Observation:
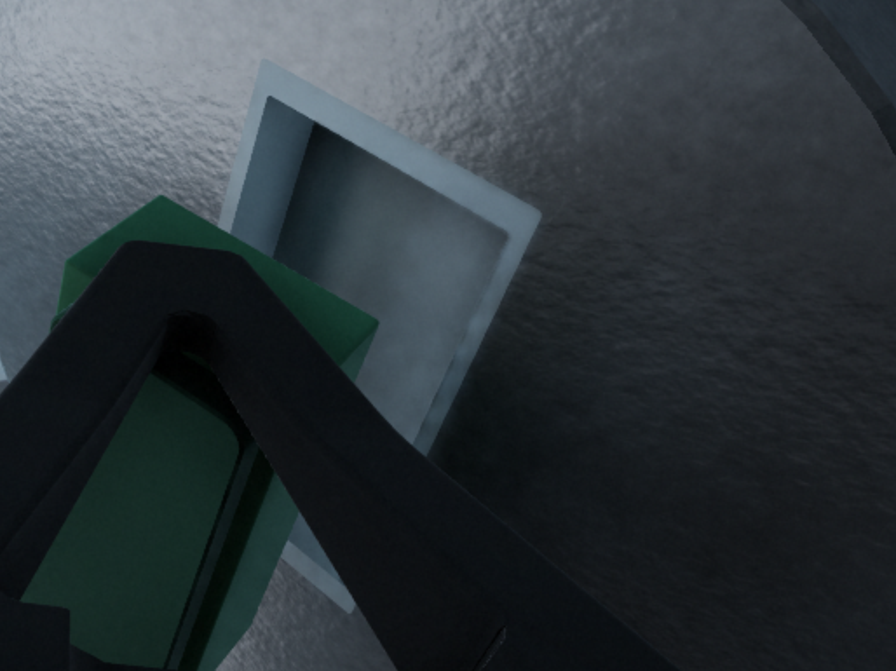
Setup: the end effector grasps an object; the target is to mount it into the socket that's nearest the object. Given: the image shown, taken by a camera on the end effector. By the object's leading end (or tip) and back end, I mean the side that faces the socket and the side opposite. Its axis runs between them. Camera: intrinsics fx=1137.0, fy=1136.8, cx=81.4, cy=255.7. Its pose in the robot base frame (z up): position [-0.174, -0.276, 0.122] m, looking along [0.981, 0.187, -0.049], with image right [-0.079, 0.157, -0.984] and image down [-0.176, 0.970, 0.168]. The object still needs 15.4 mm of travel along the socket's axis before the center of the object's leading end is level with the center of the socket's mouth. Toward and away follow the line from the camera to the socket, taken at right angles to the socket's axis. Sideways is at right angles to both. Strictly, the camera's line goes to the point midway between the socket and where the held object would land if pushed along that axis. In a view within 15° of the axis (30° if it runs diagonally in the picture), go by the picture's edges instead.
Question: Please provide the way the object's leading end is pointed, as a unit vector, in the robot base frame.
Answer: [0.67, -0.20, -0.71]

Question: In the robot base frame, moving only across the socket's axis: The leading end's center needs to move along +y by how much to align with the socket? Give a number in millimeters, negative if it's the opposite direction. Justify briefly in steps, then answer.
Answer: Move toward the bottom of the picture ≈ 0.1 mm, along [-0.37, 0.83, -0.41]
Move to the far side ≈ -8.3 mm, along [0.71, 0.54, 0.46]
y: 0.1 × 0.83 + -8.3 × 0.54 = -4.4 mm
Answer: -4.4

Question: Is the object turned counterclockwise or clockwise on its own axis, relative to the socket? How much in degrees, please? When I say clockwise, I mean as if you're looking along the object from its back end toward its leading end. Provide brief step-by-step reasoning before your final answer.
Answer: Across its leading end, its midline runs from (119, 368) to (307, 494)
Matched to the socket, that would run from (118, 370) to (308, 492)
So it's rolled about 1° clockwise
Answer: Clockwise, 1°

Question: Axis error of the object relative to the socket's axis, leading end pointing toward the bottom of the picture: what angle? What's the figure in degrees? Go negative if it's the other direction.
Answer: -7

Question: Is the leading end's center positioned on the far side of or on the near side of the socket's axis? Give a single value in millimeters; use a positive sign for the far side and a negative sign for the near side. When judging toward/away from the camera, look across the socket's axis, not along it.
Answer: 8.3

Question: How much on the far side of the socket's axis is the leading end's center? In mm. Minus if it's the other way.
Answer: 8.3

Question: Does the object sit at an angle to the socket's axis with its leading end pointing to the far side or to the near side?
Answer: Far side

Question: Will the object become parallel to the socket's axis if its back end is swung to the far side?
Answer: Yes

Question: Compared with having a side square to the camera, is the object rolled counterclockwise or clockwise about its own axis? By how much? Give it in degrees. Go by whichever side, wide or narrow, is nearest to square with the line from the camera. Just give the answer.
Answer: Counterclockwise, 19°

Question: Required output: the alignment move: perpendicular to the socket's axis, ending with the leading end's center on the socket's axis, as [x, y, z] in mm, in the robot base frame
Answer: [-5.9, -4.3, -3.8]

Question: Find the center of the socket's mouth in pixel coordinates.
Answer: (309, 359)

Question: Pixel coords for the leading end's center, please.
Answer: (209, 428)

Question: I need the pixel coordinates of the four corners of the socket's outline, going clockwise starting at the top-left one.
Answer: (268, 94), (510, 233), (345, 587), (172, 445)

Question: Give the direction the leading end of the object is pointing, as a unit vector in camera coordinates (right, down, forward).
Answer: [0.62, -0.43, 0.66]

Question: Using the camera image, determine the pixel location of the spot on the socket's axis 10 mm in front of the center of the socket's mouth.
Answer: (266, 389)

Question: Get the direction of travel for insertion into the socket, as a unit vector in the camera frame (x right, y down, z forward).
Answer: [0.71, -0.36, 0.61]

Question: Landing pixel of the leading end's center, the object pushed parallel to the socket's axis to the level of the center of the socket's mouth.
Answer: (276, 381)

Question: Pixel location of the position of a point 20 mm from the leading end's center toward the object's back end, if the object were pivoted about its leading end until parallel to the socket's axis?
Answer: (108, 499)
